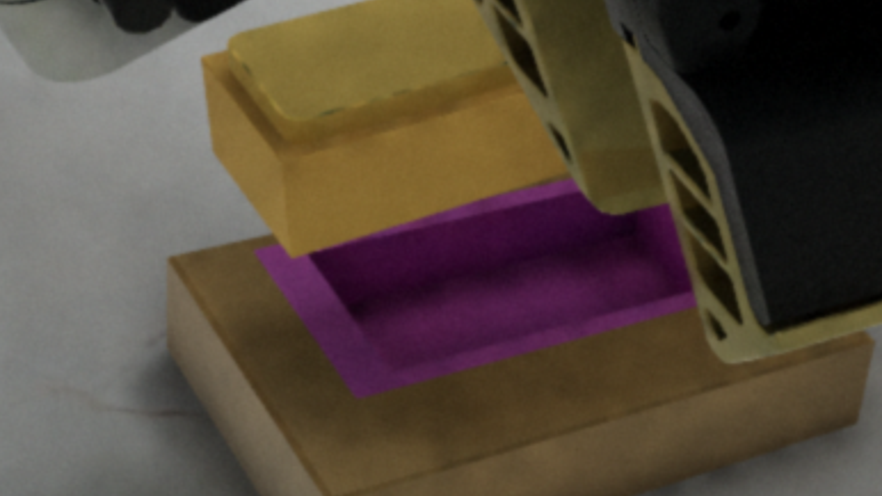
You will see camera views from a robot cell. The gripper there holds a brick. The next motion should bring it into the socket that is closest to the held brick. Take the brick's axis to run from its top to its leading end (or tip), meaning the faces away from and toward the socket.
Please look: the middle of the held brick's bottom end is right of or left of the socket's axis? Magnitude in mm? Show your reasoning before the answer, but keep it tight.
Leading end at (438,148), socket at (526,267)
Gap along the axis ≈ 32.0 mm
Pushed straight in, it lands at (427,296)
Its miss has a component of 96.1 px left
Scale that way ≈ 5.82 px/mm
Offset = 96.1 / 5.82 = 16.5 mm
Answer: left, 16.5 mm
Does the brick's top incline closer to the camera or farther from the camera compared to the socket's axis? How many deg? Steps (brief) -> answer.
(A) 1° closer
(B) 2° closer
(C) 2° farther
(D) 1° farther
If it were straight, the brick would be seen about 55° from end-on
It's seen about 53° from end-on
Its top leans 55 - 53 = 2° closer to the camera, so its leading end points farther from the camera
Answer: B
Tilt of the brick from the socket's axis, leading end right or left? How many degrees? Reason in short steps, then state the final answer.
Leading end at (438,148)
20 mm back along its center line: (433,50)
If it were straight, that would be at (446,49)
The difference has a component of 12.9 px left
At about 6.41 px/mm, that's 12.9 / 6.41 = 2.0 mm
Its top leans asin(2.0 / 20) = 6° that way, so its leading end points right
Answer: right, 6°
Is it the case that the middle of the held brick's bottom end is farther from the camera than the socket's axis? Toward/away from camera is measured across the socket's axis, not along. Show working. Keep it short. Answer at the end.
Leading end at (438,148), socket at (526,267)
Gap along the axis ≈ 32.0 mm
Pushed straight in, it lands at (427,296)
Its miss has a component of 36.4 px closer to the camera
Scale that way ≈ 3.49 px/mm
Offset = 36.4 / 3.49 = 10.4 mm
Answer: no
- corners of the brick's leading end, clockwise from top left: (212,151), (566,52), (655,145), (291,259)
